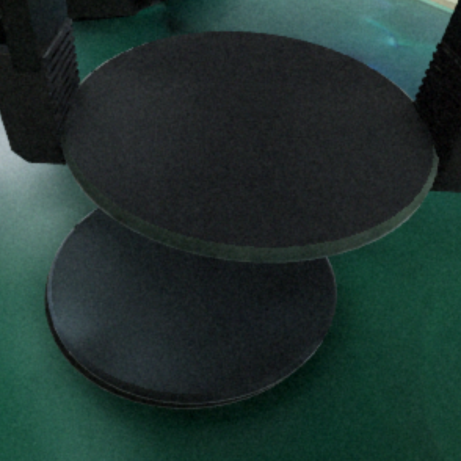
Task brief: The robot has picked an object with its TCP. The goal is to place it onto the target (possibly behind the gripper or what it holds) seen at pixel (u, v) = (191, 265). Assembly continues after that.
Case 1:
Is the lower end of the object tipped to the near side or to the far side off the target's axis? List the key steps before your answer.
Lower end at (245, 125)
10 mm back along its center line: (253, 70)
If it were straight, that would be at (251, 67)
The difference has a component of 2.3 px to the near side
At about 2.59 px/mm, that's 2.3 / 2.59 = 0.9 mm
Its upper end leans asin(0.9 / 10) = 5° that way, so its lower end points to the far side
Final answer: Far side
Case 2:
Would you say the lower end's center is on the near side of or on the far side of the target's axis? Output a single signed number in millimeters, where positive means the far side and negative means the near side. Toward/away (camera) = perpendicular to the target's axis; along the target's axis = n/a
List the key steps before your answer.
Lower end at (245, 125), target at (191, 265)
Gap along the axis ≈ 32.0 mm
Pushed straight on, it lands at (231, 253)
Its miss has a component of 14.4 px to the far side
Scale that way ≈ 3.15 px/mm
Offset = 14.4 / 3.15 = 4.6 mm
Final answer: 4.6
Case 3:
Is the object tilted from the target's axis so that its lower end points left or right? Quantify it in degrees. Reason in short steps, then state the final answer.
Lower end at (245, 125)
10 mm back along its center line: (253, 70)
If it were straight, that would be at (251, 67)
The difference has a component of 1.6 px right
At about 6.28 px/mm, that's 1.6 / 6.28 = 0.3 mm
Its upper end leans asin(0.3 / 10) = 2° that way, so its lower end points left
Final answer: Left, 2°
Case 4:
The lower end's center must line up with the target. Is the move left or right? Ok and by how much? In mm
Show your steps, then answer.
Lower end at (245, 125), target at (191, 265)
Gap along the axis ≈ 32.0 mm
Pushed straight on, it lands at (231, 253)
Its miss has a component of 38.7 px right
Scale that way ≈ 4.43 px/mm
Offset = 38.7 / 4.43 = 8.7 mm
Final answer: Left, 8.7 mm
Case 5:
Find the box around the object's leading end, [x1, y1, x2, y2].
[63, 41, 431, 265]
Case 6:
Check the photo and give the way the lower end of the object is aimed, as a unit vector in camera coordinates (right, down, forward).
[-0.02, 0.62, 0.78]
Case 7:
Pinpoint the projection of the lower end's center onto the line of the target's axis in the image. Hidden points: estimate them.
(194, 135)
